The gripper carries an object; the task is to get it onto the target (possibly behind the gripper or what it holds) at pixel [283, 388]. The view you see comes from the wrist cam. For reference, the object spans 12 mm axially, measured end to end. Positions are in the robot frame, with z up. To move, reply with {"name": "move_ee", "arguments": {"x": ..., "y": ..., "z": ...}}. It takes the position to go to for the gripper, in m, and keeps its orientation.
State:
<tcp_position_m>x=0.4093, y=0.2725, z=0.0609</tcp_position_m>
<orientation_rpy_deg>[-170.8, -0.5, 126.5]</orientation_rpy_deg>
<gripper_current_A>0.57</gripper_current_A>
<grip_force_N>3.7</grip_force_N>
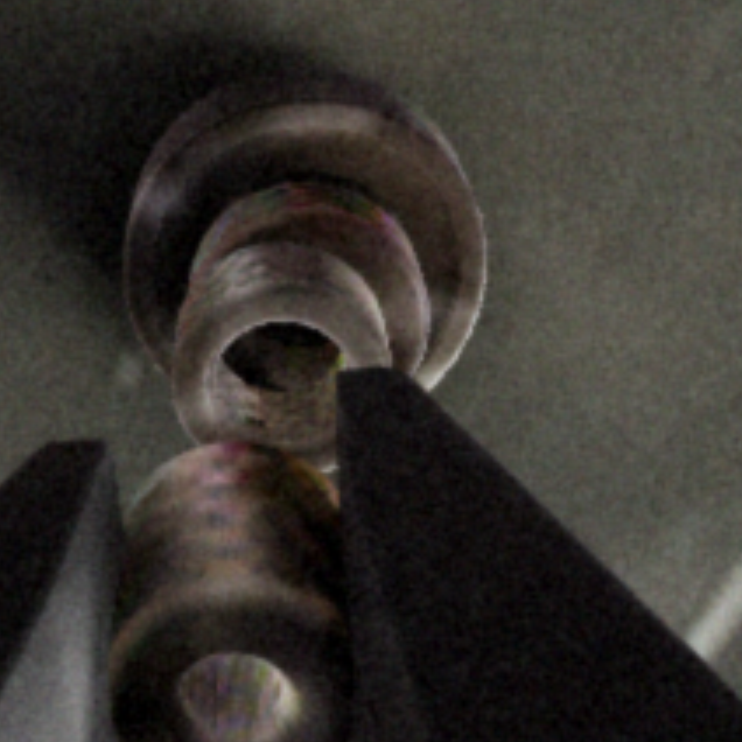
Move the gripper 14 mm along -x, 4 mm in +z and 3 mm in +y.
{"name": "move_ee", "arguments": {"x": 0.3953, "y": 0.2755, "z": 0.0649}}
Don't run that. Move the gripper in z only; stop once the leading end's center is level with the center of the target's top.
{"name": "move_ee", "arguments": {"x": 0.4093, "y": 0.2725, "z": 0.0309}}
